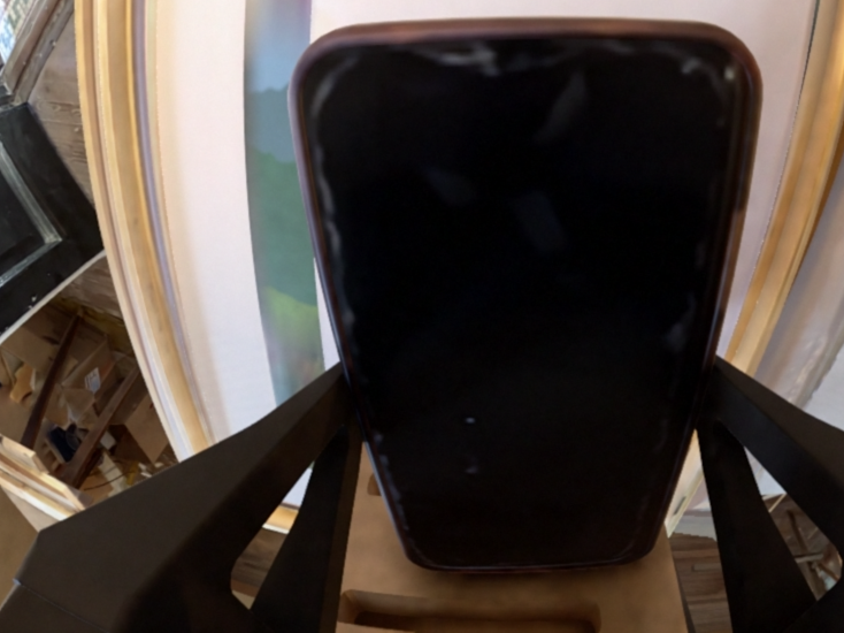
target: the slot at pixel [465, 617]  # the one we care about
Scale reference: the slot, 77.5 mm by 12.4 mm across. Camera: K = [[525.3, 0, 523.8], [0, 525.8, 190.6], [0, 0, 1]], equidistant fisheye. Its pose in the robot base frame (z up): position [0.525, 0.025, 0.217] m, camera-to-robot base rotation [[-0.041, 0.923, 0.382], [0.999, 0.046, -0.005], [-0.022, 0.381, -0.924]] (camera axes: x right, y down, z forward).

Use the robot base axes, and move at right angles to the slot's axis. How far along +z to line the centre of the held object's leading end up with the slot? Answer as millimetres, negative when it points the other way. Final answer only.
20.0

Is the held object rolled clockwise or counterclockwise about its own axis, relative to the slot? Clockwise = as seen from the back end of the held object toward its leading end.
Counterclockwise

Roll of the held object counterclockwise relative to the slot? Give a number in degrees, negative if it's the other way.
2

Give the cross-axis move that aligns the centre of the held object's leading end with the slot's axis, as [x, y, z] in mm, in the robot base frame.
[1.2, -18.4, 20.0]

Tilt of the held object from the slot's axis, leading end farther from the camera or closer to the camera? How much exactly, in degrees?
Farther, 1°

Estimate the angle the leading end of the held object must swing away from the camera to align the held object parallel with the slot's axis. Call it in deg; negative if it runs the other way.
-1

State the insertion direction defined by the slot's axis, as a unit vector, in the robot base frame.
[1.00, 0.07, 0.00]

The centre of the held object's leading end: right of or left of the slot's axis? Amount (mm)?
Right, 21.8 mm

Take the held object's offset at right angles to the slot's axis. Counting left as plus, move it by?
21.8 mm

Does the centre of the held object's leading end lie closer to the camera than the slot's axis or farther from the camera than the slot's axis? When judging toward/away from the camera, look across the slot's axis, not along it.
Farther

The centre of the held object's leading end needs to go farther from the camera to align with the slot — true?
No

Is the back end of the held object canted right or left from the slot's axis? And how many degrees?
Right, 1°
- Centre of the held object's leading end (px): [530, 562]
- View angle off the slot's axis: 22°

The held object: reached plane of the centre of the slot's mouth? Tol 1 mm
Yes
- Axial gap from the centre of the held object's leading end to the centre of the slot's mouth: 0.8 mm
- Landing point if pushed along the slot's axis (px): [530, 563]
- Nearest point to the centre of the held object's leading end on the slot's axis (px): [464, 616]
